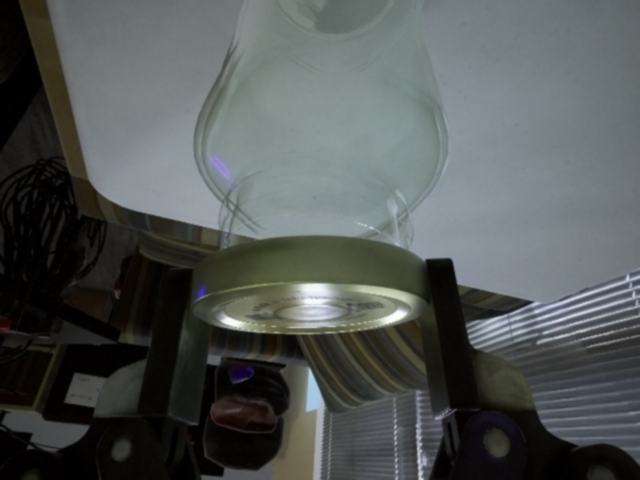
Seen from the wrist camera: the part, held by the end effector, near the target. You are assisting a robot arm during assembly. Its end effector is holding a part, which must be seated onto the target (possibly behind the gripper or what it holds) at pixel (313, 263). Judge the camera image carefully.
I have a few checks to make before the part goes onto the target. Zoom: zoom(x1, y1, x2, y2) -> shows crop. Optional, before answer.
zoom(120, 50, 470, 400)
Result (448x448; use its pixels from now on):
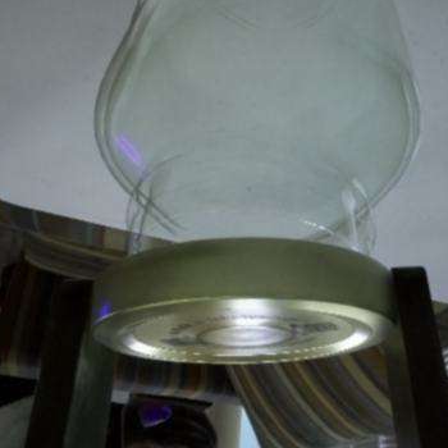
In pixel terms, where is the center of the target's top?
(247, 273)
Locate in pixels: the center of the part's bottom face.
(244, 293)
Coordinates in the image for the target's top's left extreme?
(127, 264)
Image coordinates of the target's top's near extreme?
(253, 206)
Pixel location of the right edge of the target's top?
(367, 282)
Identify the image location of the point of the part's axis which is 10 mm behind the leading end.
(245, 336)
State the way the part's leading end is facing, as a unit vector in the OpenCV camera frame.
[-0.02, -0.92, 0.38]
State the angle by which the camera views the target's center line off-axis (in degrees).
63°
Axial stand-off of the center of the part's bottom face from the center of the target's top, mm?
6.2 mm
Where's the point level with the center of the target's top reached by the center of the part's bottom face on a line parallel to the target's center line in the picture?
(246, 268)
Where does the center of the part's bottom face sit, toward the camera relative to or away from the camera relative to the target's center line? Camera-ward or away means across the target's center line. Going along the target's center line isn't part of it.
Toward
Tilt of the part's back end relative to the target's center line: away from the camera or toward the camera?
Away
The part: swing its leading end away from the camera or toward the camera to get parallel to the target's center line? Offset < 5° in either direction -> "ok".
Away
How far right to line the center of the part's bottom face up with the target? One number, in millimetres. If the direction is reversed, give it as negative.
0.4
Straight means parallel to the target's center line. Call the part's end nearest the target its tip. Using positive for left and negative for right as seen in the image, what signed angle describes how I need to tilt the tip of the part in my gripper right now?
-5°
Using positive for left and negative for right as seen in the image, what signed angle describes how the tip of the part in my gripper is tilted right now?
5°
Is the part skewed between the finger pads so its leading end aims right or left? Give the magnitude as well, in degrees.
0°
